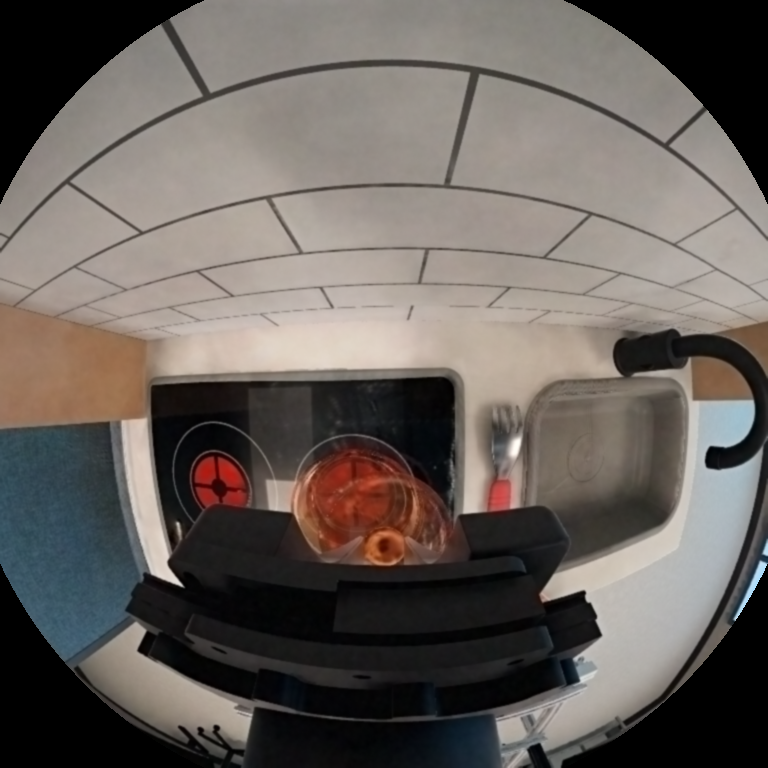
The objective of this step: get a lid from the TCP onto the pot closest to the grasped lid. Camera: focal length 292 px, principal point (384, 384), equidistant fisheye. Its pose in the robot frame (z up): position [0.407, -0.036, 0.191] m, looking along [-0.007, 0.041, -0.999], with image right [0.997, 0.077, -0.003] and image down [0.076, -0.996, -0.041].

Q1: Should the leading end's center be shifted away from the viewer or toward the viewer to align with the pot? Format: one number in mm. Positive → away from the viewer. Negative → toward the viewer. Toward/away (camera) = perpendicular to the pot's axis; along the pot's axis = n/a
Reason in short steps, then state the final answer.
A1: Leading end at (384, 535), pot at (356, 514)
Gap along the axis ≈ 11.9 mm
Pushed straight on, it lands at (384, 527)
Its miss has a component of 10.1 px away from the viewer
Scale that way ≈ 1.34 px/mm
Offset = 10.1 / 1.34 = 7.5 mm
=> -7.5
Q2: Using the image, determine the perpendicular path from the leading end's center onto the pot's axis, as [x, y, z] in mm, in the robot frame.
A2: [-19.2, 8.2, 0.0]
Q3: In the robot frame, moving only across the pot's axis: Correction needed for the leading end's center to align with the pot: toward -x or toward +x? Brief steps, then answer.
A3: Move to the right ≈ -19.5 mm, along [1.00, -0.04, 0.00]
Move away from the viewer ≈ -7.5 mm, along [-0.04, -1.00, 0.00]
x: -19.5 × 1.0 + -7.5 × -0.04 = -19.2 mm
=> -x
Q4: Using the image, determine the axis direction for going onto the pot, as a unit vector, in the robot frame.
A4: [0.00, 0.00, -1.00]
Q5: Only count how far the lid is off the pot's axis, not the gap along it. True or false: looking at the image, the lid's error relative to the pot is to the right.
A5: True
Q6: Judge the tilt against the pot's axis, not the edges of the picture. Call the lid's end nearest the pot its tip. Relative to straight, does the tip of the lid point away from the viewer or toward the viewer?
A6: away
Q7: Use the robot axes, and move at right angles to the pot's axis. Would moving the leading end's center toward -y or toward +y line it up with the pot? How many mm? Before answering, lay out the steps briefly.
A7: Move to the right ≈ -19.5 mm, along [1.00, -0.04, 0.00]
Move away from the viewer ≈ -7.5 mm, along [-0.04, -1.00, 0.00]
y: -19.5 × -0.04 + -7.5 × -1.0 = 8.3 mm
=> 8.3 mm +y
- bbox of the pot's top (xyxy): [294, 451, 421, 567]
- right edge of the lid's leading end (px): (451, 540)
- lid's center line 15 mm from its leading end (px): (384, 542)
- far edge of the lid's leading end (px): (377, 593)
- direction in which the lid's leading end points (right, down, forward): [0.02, 0.24, 0.97]
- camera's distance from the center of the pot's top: 19.6 cm
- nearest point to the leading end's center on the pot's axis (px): (354, 521)
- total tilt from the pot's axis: 12°
